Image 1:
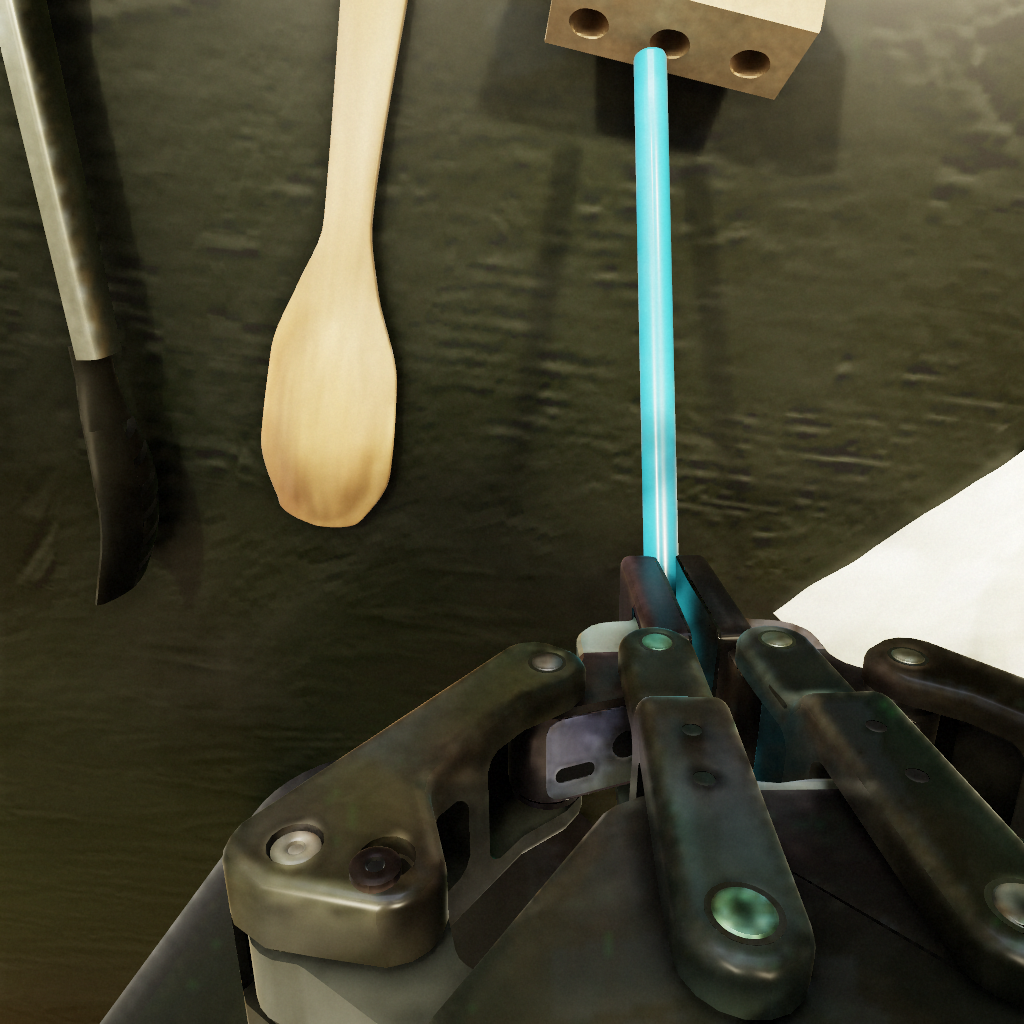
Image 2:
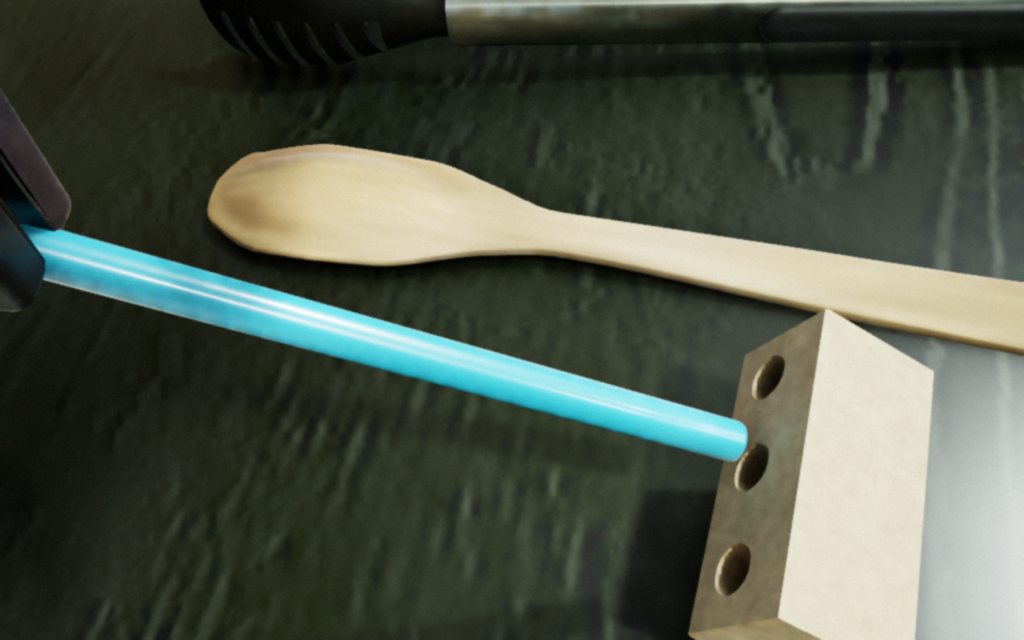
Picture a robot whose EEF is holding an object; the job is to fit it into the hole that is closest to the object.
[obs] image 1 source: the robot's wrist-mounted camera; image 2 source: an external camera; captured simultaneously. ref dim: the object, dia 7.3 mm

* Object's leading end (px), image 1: (650, 55)
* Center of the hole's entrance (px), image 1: (669, 44)
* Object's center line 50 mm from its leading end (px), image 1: (654, 274)
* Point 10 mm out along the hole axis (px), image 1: (661, 85)
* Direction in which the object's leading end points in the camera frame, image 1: [-0.01, -1.00, 0.07]
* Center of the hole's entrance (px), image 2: (751, 467)
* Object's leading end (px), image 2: (737, 442)
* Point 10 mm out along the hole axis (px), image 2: (703, 441)
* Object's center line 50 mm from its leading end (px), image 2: (468, 368)
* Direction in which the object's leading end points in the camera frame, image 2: [0.92, 0.27, 0.30]
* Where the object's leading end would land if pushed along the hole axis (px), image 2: (751, 449)
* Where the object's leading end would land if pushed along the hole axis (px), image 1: (652, 43)
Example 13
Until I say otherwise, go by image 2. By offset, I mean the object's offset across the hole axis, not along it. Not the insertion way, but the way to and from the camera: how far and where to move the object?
2.8 mm closer to the camera
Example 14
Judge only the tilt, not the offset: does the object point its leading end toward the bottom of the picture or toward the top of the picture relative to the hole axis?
Up
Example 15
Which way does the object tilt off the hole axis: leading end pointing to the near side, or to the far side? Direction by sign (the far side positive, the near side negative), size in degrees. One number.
+5
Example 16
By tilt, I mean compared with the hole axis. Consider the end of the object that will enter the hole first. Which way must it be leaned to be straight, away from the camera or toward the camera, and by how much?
Toward the camera, 5°
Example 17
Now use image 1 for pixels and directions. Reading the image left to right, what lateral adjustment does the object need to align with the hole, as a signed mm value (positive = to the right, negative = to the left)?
+3.8 mm
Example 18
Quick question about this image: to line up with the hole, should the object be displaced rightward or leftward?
It should be displaced rightward.
